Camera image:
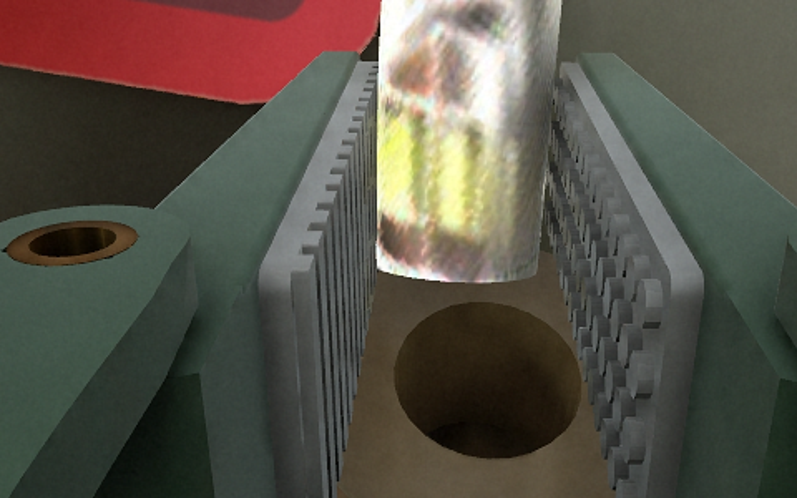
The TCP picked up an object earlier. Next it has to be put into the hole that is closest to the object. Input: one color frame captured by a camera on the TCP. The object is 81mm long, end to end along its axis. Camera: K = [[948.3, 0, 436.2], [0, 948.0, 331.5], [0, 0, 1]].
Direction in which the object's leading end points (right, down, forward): [-0.06, 0.97, 0.23]
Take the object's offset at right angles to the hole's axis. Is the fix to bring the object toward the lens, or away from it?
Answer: Away from the lens, 0.7 mm.
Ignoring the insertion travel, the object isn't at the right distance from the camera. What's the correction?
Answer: Move it farther from the camera.
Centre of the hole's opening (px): (487, 375)
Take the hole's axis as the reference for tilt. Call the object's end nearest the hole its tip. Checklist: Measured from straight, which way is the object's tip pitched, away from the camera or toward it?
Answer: The tip is pitched 38° toward the camera.
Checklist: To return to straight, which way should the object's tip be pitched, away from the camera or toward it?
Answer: The tip should be pitched 38° away from the camera.
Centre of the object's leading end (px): (453, 267)
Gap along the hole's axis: 22.4 mm
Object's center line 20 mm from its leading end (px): (463, 98)
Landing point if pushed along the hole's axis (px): (446, 375)
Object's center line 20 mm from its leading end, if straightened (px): (461, 139)
